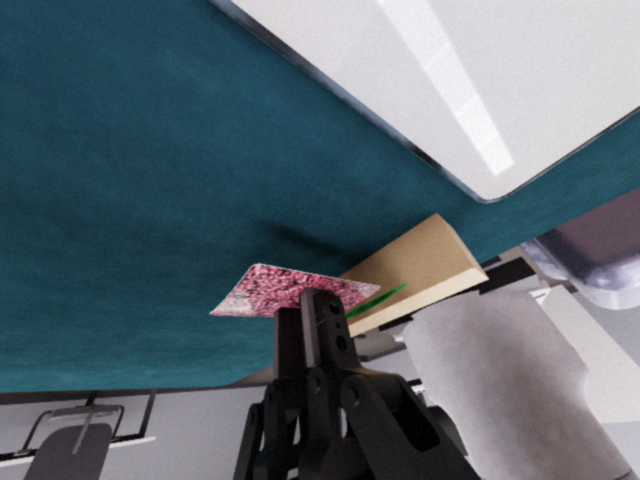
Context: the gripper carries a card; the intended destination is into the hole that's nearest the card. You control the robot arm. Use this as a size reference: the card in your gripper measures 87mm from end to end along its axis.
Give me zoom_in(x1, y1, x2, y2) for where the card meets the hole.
zoom_in(190, 190, 440, 440)
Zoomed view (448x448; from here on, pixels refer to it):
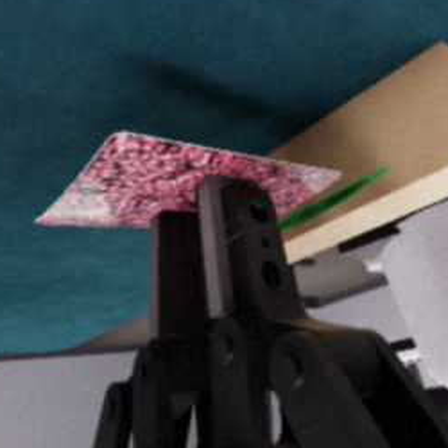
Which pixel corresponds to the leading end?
[290, 206]
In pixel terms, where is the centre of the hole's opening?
[312, 211]
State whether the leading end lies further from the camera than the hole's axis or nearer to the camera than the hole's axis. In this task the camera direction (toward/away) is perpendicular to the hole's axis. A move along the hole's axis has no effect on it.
Further
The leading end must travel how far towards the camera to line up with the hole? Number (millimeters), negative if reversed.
5.0
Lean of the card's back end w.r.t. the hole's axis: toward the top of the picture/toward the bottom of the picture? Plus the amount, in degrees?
Down, 6°
